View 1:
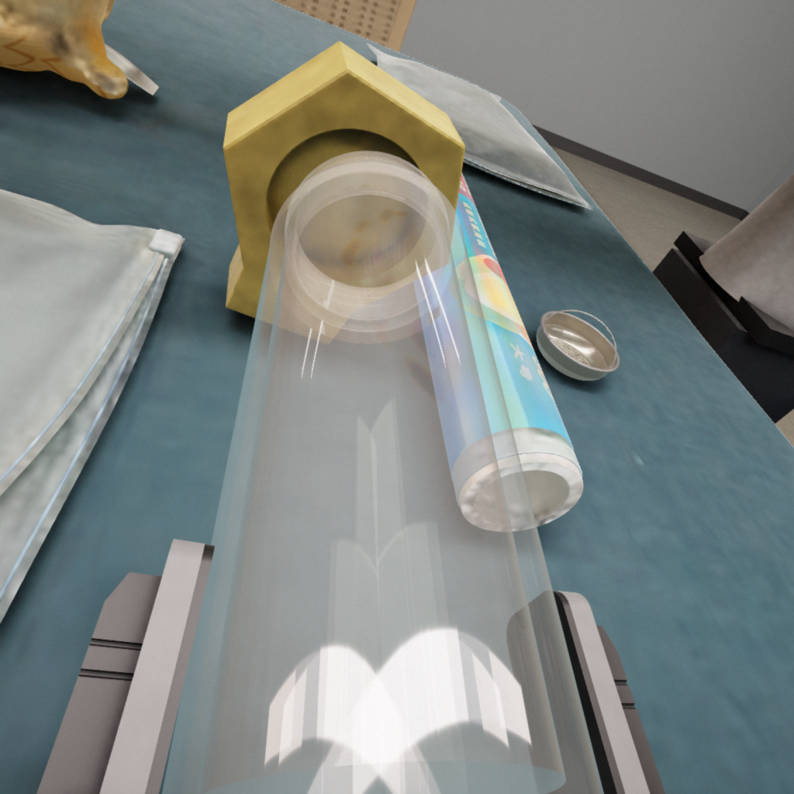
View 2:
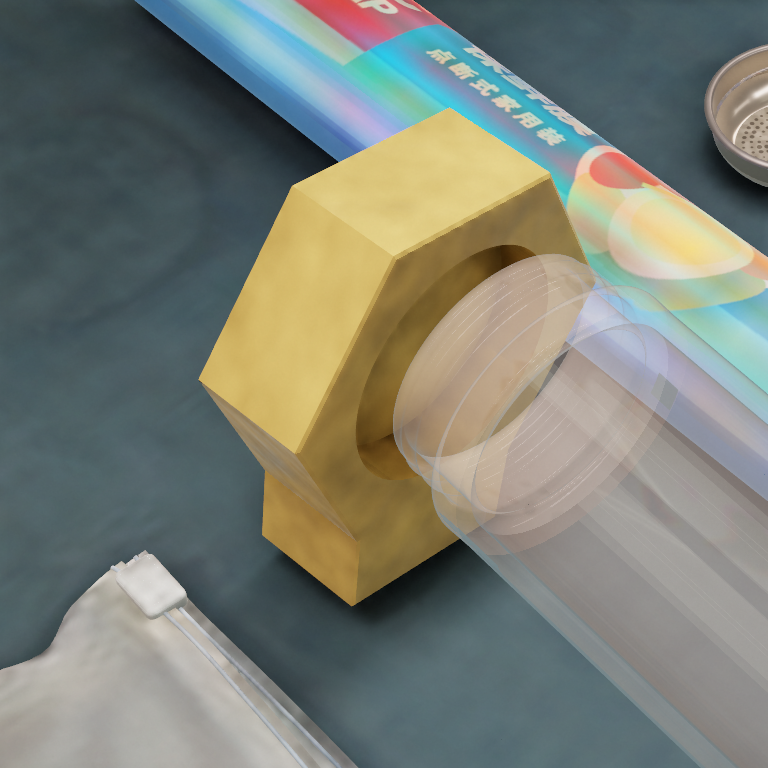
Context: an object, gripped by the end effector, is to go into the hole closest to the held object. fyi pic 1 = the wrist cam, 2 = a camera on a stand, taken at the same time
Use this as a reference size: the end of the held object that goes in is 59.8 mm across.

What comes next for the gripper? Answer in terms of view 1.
Swing the object's tail end 6° to the right, pivoting on its leading end. Move the object 5.8 mm to the left and 5.1 mm nearer to the camera. Then push it straight in.
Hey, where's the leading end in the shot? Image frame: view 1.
(367, 227)
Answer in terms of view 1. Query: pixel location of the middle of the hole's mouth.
(348, 213)
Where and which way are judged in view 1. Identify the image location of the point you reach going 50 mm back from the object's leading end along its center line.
(370, 311)
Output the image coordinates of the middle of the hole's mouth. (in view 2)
(454, 364)
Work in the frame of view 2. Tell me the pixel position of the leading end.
(492, 359)
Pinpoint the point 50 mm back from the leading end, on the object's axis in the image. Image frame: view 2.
(644, 496)
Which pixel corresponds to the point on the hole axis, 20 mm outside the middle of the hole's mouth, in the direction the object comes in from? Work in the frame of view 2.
(519, 410)
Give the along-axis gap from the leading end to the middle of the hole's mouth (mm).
4.2 mm
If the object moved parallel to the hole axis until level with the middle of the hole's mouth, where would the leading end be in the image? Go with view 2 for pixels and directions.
(478, 350)
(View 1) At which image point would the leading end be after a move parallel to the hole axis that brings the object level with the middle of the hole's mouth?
(366, 222)
